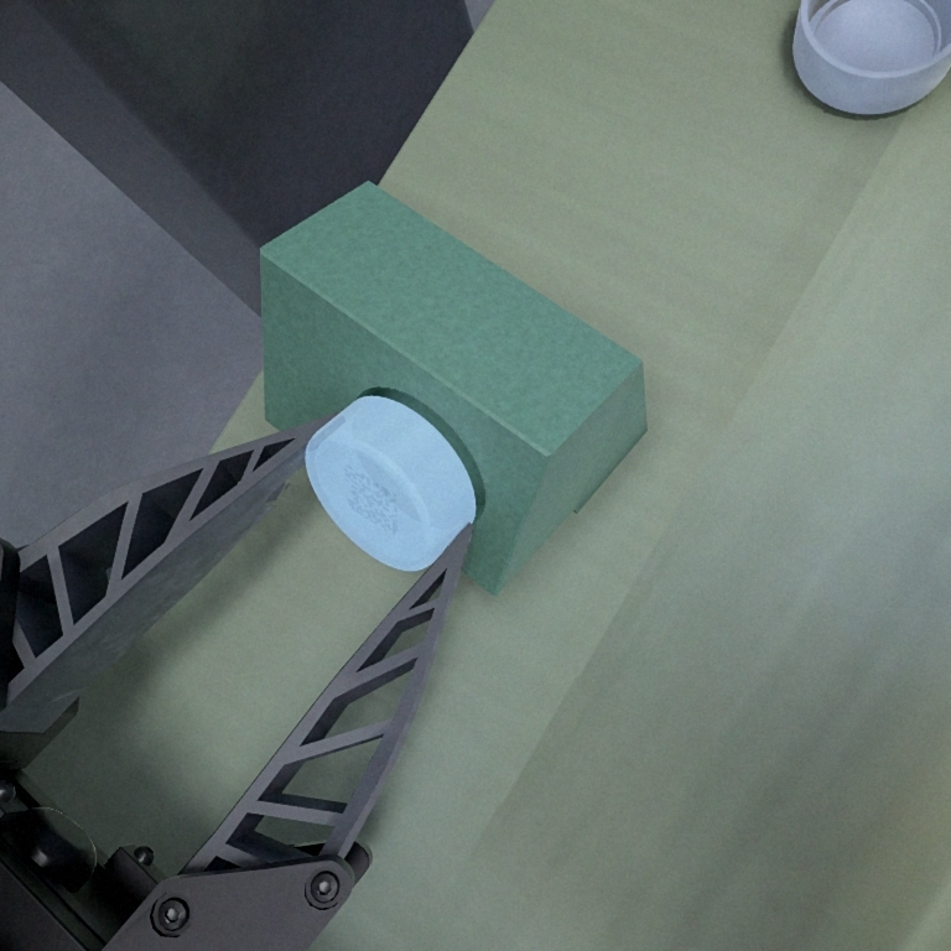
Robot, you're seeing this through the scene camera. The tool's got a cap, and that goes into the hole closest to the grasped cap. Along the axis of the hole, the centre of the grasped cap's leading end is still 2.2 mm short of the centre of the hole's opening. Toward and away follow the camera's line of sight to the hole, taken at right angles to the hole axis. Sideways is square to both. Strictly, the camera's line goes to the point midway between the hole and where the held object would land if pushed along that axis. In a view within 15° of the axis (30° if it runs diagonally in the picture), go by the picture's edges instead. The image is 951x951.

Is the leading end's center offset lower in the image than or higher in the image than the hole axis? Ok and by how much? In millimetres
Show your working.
Leading end at [409, 467], hole at [416, 460]
Gap along the axis ≈ 2.2 mm
Pushed straight in, it lands at [416, 460]
Its miss has a component of 0.7 px toward the bottom of the picture
Scale that way ≈ 5.19 px/mm
Offset = 0.7 / 5.19 = 0.1 mm
=> 0.1 mm lower
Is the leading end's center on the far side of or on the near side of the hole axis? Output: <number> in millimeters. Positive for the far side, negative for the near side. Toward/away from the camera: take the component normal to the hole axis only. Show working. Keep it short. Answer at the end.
Leading end at [409, 467], hole at [416, 460]
Gap along the axis ≈ 2.2 mm
Pushed straight in, it lands at [416, 460]
Its miss has a component of 0.3 px to the far side
Scale that way ≈ 2.66 px/mm
Offset = 0.3 / 2.66 = 0.1 mm
=> 0.1
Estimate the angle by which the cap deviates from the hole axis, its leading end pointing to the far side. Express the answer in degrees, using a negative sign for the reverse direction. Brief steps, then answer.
If it were straight, the cap would be seen about 60° from end-on
It's seen about 59° from end-on
Its rear end leans 60 - 59 = 1° to the near side, so its leading end points to the far side
=> 1
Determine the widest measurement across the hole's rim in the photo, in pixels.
173
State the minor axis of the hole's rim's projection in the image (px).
89
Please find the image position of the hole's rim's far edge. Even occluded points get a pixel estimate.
[386, 487]
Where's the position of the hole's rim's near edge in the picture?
[451, 428]
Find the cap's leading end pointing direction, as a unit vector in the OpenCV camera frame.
[0.61, -0.57, 0.55]
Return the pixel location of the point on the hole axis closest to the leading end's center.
[409, 466]
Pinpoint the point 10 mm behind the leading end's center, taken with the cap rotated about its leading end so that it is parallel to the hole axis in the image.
[374, 498]
